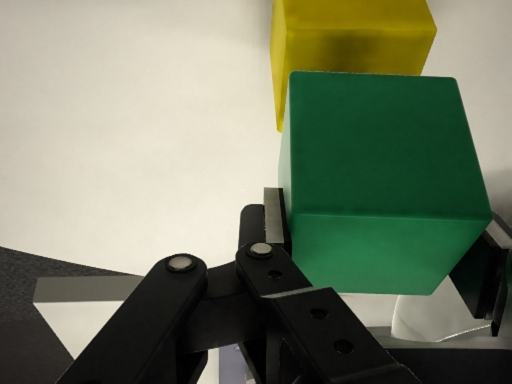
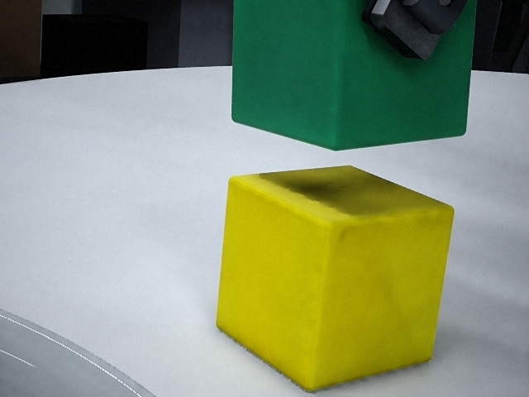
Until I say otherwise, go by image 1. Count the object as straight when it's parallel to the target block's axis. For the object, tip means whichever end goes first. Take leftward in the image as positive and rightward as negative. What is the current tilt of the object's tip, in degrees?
-4°
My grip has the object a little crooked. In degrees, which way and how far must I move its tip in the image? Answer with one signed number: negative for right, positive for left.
4°
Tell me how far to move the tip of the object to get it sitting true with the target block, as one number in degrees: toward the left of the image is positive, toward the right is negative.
4°
